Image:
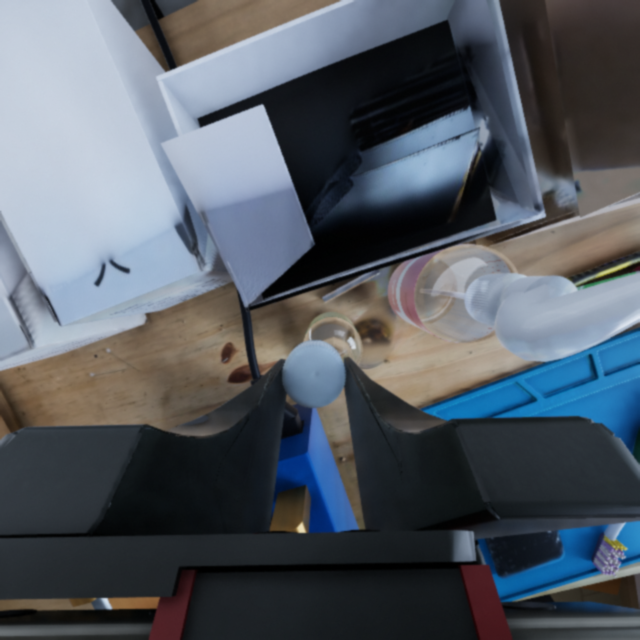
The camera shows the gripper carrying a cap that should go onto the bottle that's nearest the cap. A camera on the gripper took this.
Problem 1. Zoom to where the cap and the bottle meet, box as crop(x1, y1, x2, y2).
crop(230, 310, 370, 450)
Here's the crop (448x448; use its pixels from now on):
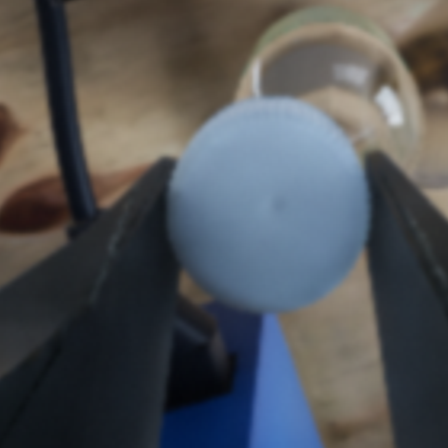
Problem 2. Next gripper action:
Tilt the cap's rear end 7° farther from the camera, pivoting on its leading end. Shift the cap 10.8 mm right. Then guide it straight on.
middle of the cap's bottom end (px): [270, 185]
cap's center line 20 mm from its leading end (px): [268, 210]
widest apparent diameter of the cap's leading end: 180 px
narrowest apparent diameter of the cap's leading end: 178 px
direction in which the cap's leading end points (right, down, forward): [0.00, -0.02, 1.00]
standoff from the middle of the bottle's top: 6.3 mm
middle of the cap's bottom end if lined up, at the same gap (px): [332, 190]
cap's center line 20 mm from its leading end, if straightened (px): [265, 226]
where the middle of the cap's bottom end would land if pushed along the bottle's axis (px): [272, 174]
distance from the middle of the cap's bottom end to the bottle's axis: 10.9 mm
